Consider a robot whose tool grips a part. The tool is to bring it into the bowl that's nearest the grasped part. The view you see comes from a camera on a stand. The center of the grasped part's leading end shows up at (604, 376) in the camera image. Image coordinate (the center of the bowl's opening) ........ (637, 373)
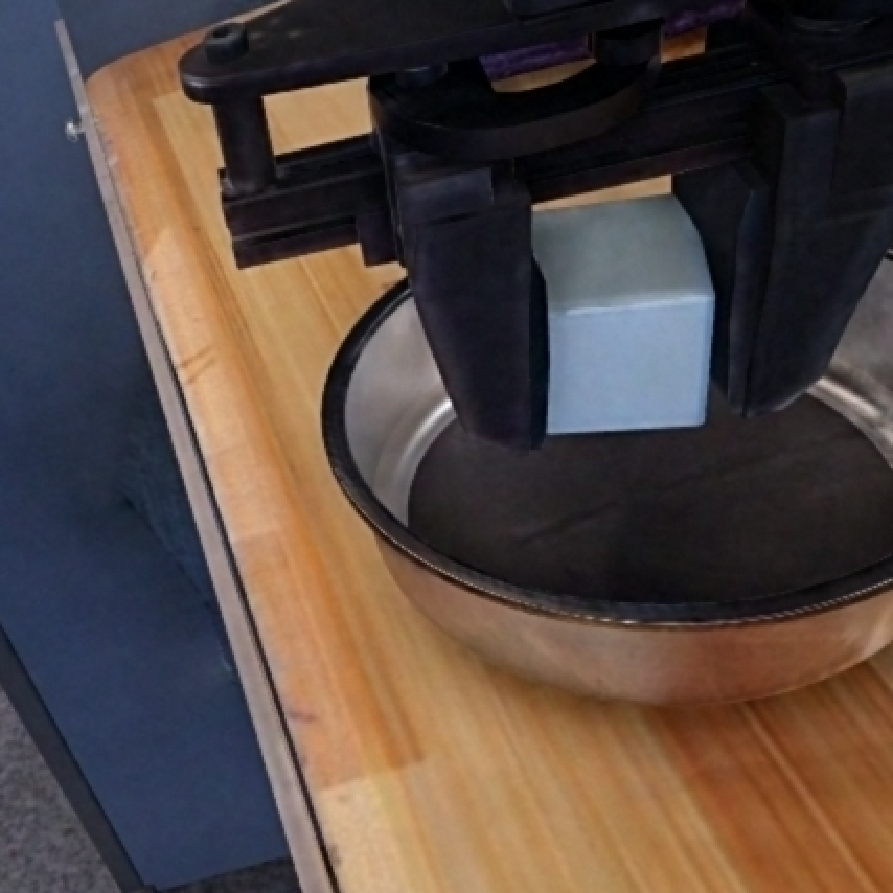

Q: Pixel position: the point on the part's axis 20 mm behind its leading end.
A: (605, 268)

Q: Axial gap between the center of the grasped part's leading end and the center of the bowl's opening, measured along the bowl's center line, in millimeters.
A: 1.2 mm

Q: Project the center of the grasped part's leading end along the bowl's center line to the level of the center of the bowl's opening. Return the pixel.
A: (604, 382)

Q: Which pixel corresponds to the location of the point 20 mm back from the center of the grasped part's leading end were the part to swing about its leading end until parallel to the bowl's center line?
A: (603, 267)

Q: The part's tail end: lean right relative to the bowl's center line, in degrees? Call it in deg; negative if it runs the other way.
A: +1

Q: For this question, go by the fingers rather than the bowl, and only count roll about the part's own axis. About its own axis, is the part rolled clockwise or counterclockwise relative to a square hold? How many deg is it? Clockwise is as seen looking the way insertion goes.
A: clockwise, 11°

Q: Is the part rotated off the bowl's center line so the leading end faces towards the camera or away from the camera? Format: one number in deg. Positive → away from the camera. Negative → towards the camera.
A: +1

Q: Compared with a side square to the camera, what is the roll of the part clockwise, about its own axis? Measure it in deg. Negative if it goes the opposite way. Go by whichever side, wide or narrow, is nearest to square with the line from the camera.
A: -5

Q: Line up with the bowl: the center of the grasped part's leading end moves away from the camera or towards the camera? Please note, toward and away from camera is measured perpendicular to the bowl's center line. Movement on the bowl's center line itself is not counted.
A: away

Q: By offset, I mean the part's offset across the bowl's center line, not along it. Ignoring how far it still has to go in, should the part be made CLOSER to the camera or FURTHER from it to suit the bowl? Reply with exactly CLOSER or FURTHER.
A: FURTHER
